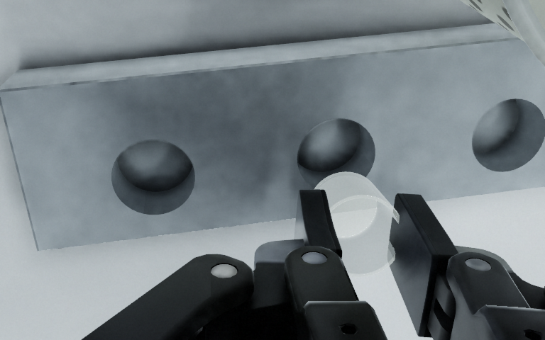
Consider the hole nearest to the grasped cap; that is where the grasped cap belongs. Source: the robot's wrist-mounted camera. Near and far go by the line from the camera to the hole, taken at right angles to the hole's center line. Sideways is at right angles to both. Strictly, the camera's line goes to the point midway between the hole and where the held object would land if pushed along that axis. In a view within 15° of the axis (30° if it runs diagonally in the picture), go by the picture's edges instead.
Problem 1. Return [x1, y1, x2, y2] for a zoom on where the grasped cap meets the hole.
[200, 70, 470, 340]
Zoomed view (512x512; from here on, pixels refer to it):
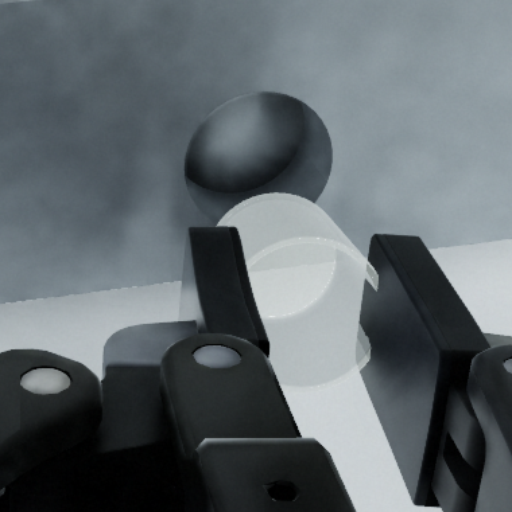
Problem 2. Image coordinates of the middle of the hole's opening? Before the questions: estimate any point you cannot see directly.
(258, 163)
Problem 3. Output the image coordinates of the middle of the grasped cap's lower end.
(273, 257)
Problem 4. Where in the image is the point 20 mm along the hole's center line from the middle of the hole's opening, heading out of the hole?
(290, 212)
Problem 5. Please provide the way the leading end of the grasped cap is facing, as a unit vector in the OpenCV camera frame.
[-0.04, -0.24, 0.97]
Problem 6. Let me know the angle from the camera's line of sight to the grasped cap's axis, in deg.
19°
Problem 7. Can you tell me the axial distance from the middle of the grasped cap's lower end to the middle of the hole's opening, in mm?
4 mm
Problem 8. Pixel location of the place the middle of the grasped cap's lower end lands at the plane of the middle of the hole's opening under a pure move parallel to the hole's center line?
(267, 246)
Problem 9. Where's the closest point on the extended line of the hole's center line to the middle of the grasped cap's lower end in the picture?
(265, 173)
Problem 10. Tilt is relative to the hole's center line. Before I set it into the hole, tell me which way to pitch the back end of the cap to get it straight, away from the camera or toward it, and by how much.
Away from the camera by 10°
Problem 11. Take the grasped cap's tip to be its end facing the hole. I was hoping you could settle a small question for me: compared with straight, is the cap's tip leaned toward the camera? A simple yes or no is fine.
No
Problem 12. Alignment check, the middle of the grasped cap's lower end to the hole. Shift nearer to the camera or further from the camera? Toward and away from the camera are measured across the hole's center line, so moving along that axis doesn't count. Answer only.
Nearer
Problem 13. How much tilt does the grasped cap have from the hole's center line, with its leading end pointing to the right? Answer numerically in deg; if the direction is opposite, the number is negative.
0
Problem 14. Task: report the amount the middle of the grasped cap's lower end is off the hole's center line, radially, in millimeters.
15 mm
